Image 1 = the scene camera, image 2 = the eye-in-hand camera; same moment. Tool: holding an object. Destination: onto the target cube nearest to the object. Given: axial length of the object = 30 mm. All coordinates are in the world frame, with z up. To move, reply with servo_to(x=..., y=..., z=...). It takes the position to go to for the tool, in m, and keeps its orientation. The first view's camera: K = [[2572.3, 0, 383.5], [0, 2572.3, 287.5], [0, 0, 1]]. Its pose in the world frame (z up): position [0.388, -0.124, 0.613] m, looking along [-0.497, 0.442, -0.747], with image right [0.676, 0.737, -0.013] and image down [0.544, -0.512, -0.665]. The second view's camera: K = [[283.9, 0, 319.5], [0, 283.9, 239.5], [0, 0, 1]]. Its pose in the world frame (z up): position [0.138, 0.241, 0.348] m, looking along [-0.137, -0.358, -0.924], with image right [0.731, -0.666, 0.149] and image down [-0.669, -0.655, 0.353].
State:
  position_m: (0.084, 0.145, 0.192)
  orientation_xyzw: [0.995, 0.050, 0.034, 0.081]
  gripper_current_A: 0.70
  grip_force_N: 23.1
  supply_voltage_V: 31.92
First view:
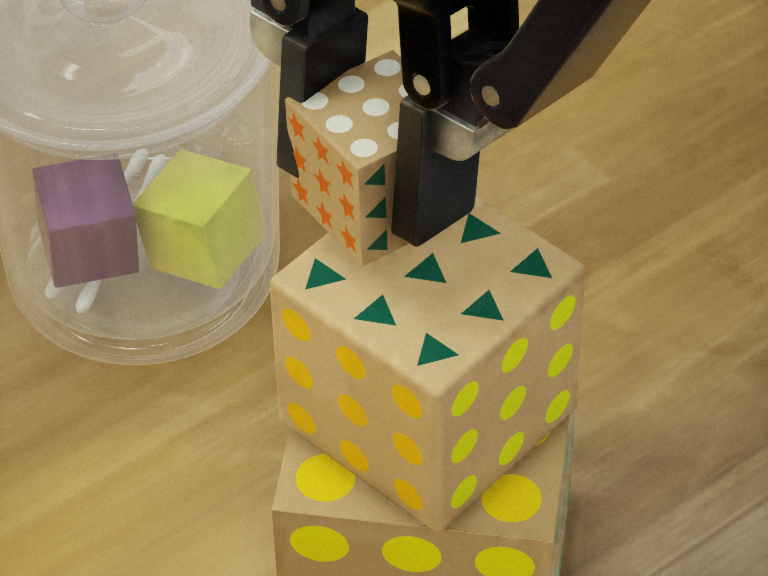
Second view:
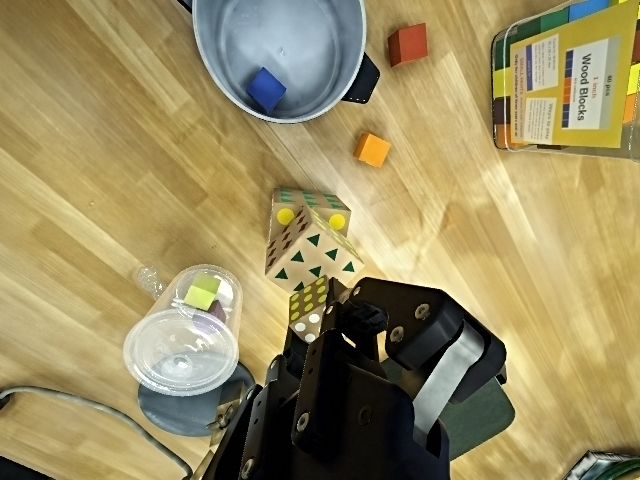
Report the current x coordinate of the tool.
0.084
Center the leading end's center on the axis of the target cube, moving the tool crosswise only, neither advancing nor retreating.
servo_to(x=0.092, y=0.153, z=0.192)
